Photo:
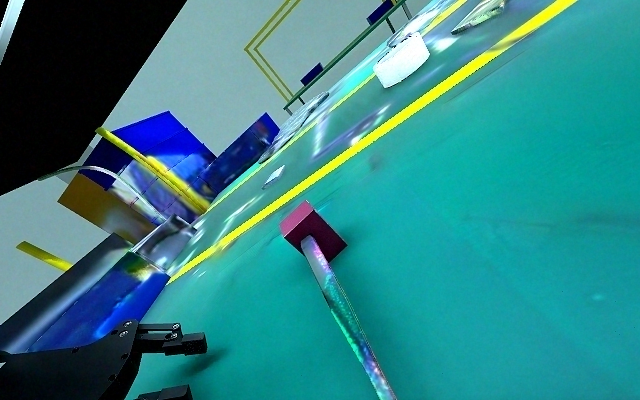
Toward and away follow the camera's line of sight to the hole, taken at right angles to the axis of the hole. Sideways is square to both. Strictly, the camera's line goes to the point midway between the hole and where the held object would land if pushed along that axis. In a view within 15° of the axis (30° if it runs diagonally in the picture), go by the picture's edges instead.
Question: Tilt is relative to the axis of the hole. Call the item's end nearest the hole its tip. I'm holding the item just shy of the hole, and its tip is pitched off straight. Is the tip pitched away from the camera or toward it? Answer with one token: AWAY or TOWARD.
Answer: TOWARD

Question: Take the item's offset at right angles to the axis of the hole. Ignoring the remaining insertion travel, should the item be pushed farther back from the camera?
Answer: Yes.

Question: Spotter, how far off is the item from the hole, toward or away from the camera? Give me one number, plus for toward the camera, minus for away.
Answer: +1.5 mm
